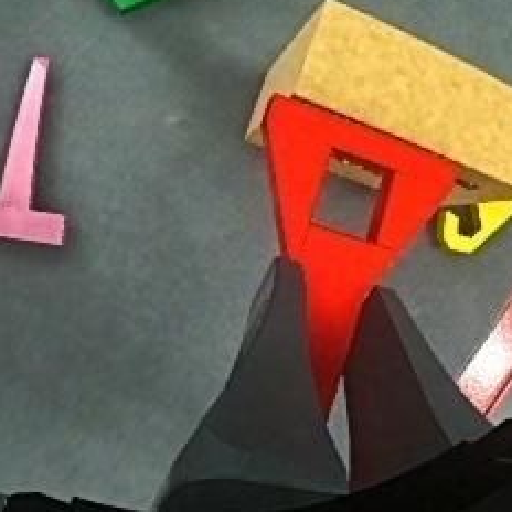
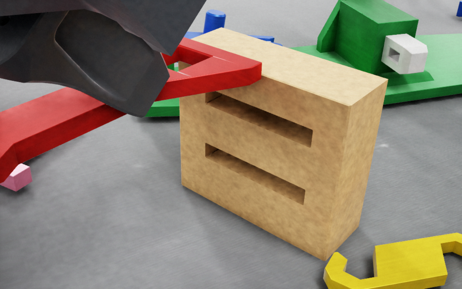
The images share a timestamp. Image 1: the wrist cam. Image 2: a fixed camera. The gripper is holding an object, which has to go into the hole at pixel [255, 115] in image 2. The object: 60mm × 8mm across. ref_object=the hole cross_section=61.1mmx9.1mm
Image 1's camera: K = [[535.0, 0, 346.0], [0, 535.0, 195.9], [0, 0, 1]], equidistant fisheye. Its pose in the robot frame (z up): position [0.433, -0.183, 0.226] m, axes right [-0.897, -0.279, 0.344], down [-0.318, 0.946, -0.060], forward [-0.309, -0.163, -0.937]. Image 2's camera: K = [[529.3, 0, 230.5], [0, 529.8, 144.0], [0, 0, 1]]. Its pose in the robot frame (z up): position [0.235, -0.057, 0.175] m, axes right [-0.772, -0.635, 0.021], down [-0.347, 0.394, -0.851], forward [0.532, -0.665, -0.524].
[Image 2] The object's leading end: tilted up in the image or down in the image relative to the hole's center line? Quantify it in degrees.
0°
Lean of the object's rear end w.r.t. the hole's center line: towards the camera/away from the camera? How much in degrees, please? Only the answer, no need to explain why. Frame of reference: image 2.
0°
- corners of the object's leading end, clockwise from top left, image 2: (161, 29), (262, 62), (261, 79), (162, 45)
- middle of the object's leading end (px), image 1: (367, 132)
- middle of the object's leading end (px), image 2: (208, 53)
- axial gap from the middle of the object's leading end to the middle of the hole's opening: 3.4 mm
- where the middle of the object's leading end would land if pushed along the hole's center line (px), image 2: (213, 51)
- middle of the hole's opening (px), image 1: (407, 160)
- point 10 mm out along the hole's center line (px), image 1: (399, 187)
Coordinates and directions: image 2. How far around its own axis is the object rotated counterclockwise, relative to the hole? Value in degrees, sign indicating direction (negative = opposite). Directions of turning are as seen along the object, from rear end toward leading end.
1
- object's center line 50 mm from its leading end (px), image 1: (319, 299)
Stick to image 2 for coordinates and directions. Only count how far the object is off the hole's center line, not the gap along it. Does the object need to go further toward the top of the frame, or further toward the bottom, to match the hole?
Further toward the bottom
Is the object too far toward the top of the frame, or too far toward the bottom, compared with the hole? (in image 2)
Too far toward the top
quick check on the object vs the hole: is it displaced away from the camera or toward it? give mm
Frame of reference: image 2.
away from the camera, 5.3 mm
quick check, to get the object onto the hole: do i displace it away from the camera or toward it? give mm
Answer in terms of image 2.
toward the camera, 5.3 mm
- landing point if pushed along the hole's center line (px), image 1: (370, 121)
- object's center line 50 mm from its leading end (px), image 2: (124, 88)
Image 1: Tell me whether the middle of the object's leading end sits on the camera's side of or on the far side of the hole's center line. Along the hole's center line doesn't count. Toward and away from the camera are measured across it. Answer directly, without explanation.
camera's side
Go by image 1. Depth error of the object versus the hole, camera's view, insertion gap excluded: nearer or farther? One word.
nearer
